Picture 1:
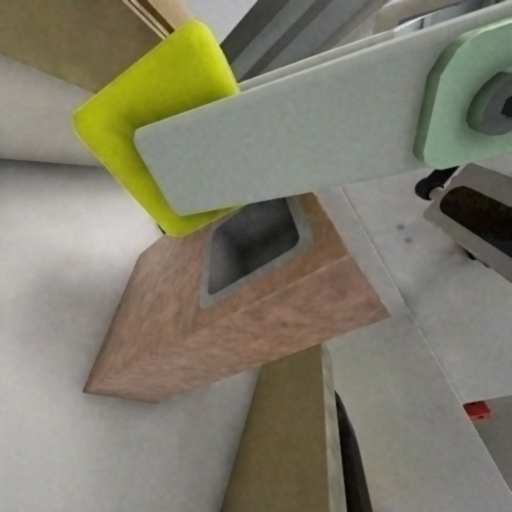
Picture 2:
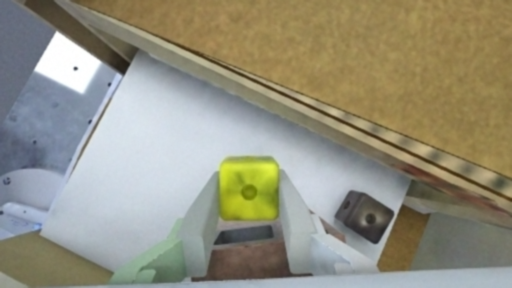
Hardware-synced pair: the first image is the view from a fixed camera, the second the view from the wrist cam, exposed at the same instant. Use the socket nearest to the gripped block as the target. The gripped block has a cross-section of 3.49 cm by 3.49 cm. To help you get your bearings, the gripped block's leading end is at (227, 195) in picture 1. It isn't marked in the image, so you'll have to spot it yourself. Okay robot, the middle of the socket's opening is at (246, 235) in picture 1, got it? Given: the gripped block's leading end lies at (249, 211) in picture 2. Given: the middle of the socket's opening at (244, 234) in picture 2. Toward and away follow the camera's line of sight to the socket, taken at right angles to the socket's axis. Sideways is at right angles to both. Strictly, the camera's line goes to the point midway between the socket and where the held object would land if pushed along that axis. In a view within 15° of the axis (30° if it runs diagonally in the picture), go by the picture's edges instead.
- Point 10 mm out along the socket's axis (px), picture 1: (227, 218)
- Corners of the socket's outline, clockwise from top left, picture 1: (212, 231), (279, 181), (301, 242), (206, 298)
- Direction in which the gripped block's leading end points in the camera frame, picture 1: [0.46, 0.69, 0.56]
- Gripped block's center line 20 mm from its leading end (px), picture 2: (249, 181)
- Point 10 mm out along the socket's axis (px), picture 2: (243, 218)
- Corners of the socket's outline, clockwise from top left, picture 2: (221, 230), (271, 224), (274, 238), (212, 245)
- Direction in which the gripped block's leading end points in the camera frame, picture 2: [-0.01, 1.00, 0.08]
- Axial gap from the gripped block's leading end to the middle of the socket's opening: 14 mm
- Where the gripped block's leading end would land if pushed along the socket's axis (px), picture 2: (251, 234)
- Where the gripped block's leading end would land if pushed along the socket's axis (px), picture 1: (253, 222)

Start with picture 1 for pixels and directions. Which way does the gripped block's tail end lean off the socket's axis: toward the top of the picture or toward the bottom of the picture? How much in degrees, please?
13° up

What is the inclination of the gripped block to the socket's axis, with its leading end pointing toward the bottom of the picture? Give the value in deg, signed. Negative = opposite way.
13

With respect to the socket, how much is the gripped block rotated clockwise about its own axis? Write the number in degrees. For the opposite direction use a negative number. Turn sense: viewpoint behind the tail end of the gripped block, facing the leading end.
-2

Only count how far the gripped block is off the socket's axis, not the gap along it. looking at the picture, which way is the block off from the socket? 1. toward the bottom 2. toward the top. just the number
2

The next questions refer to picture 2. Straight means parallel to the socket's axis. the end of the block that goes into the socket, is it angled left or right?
left

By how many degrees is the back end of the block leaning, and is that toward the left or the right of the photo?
6°, toward the right.

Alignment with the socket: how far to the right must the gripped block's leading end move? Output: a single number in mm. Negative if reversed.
-4

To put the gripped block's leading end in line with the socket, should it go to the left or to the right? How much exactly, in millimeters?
4 mm left
